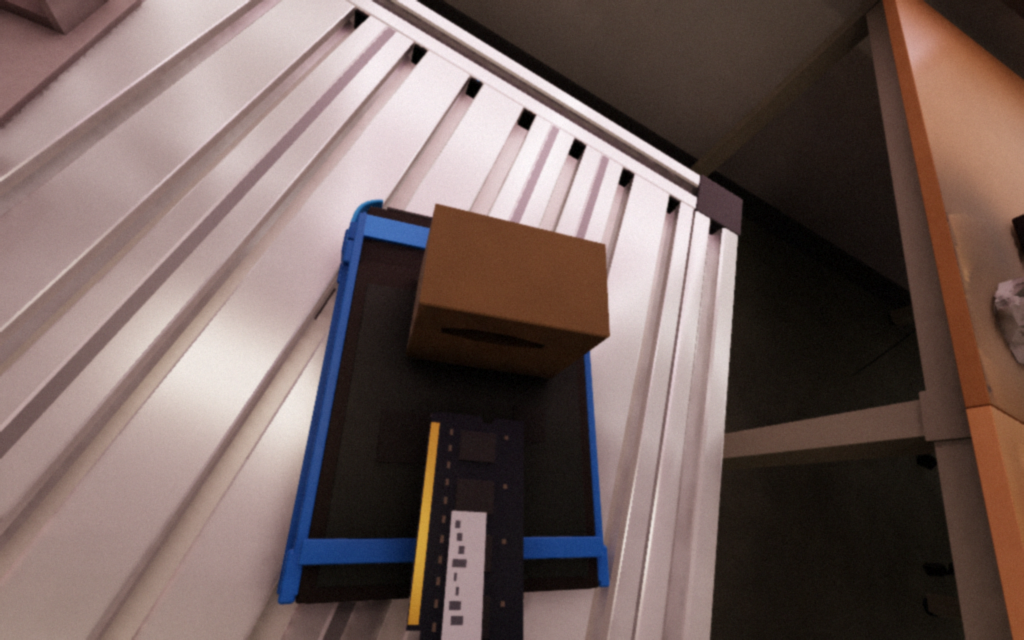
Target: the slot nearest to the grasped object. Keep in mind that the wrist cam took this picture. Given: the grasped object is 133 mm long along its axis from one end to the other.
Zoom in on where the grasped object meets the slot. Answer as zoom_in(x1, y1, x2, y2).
zoom_in(200, 200, 640, 640)
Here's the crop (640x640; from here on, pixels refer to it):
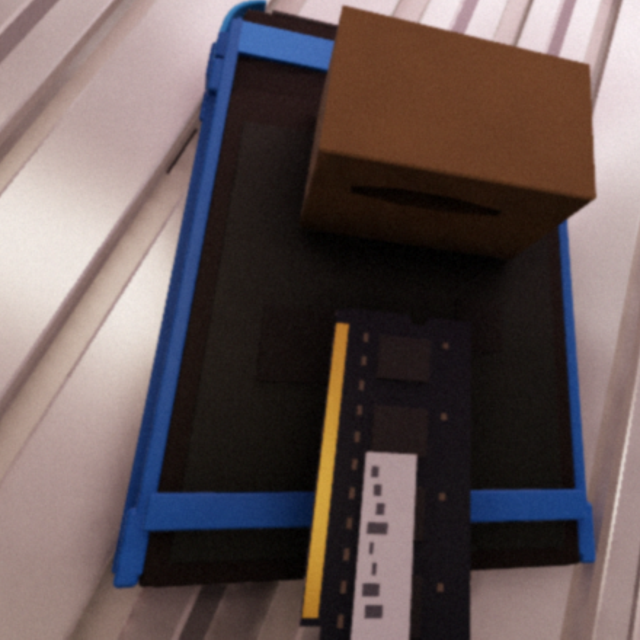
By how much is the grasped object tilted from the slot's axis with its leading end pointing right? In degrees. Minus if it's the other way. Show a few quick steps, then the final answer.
Leading end at (405, 315)
50 mm back along its center line: (389, 589)
If it were straight, that would be at (381, 585)
The difference has a component of 7.7 px right
At about 5.52 px/mm, that's 7.7 / 5.52 = 1.4 mm
Its tail end leans asin(1.4 / 50) = 2° that way, so its leading end points left
Answer: -2
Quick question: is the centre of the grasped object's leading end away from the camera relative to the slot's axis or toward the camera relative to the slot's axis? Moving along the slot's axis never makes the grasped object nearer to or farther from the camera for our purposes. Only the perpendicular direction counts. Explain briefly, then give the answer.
Leading end at (405, 315), slot at (427, 201)
Gap along the axis ≈ 25.2 mm
Pushed straight in, it lands at (414, 209)
Its miss has a component of 9.3 px away from the camera
Scale that way ≈ 1.62 px/mm
Offset = 9.3 / 1.62 = 5.7 mm
Answer: Away
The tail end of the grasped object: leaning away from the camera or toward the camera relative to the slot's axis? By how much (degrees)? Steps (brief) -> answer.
If it were straight, the grasped object would be seen about 78° from end-on
It's seen about 72° from end-on
Its tail end leans 78 - 72 = 6° toward the camera, so its leading end points away from the camera
Answer: Toward, 6 degrees
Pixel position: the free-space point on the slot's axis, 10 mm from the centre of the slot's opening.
(424, 242)
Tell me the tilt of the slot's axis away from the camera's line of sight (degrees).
67 degrees
